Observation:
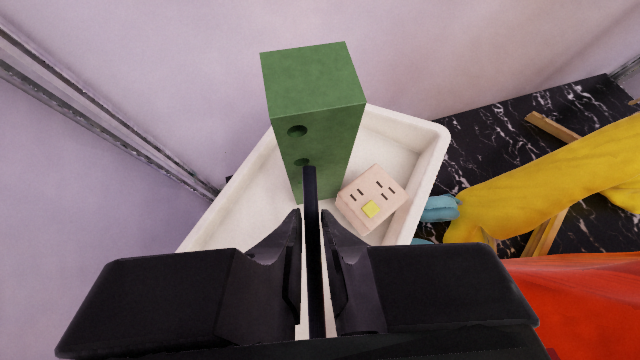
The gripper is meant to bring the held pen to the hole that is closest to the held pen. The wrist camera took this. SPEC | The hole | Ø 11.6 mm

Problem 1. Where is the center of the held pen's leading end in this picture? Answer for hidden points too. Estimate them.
(309, 167)

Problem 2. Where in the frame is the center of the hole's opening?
(301, 162)

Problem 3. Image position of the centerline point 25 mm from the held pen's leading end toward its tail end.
(310, 202)

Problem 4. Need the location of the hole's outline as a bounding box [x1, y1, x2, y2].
[293, 158, 309, 166]

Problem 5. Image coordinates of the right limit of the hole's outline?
(309, 160)

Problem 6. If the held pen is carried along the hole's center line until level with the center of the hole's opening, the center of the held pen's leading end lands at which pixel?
(307, 162)

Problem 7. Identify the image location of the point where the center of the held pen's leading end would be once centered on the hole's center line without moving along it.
(302, 167)

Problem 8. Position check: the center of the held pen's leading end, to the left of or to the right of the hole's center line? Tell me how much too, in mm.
4.3 mm right

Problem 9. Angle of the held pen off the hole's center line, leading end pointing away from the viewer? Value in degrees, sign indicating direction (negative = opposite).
-5

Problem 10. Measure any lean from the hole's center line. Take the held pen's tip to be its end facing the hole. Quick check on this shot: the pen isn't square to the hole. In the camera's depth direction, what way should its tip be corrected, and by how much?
Away from the camera, 5°
